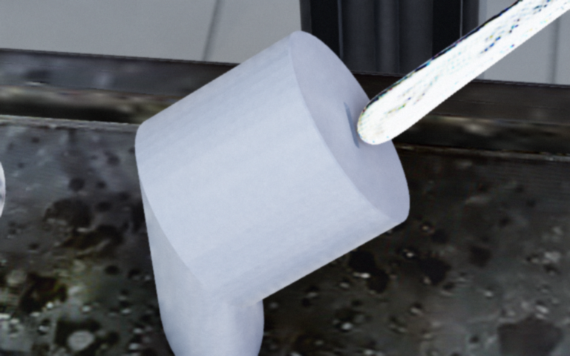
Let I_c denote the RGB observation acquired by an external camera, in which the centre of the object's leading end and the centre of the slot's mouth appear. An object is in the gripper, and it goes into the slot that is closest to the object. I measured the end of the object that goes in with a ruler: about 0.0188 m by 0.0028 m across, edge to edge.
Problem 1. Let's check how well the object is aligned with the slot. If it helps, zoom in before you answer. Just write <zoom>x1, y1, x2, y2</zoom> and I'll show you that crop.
<zoom>260, 0, 560, 300</zoom>
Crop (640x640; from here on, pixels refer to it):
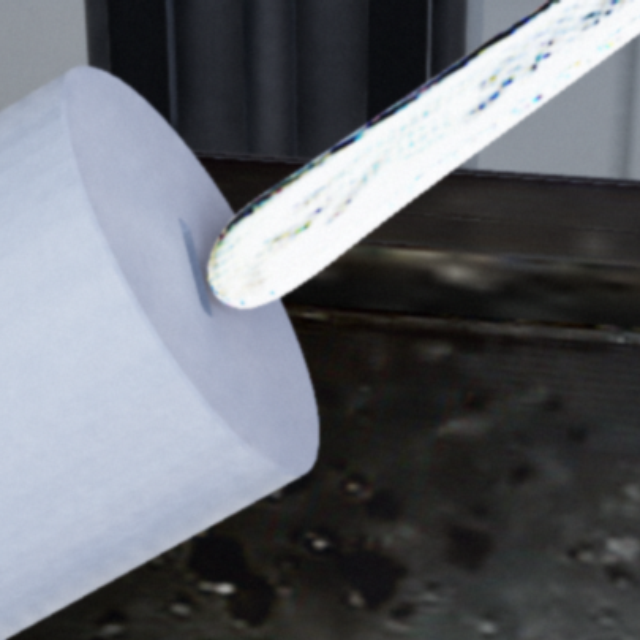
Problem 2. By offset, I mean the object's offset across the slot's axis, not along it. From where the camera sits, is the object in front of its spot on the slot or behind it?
in front
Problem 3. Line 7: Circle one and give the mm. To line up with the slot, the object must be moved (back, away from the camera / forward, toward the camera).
Back, away from the camera, 2.1 mm
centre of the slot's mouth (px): (195, 267)
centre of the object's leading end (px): (211, 287)
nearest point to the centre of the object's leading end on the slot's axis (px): (202, 263)
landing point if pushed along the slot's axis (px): (204, 291)
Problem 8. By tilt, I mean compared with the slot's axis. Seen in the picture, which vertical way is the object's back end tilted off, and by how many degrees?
Up, 5°
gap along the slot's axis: 1.2 mm
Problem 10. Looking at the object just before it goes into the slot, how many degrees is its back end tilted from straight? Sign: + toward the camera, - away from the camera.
+2°
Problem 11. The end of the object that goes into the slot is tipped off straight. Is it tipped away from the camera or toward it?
away
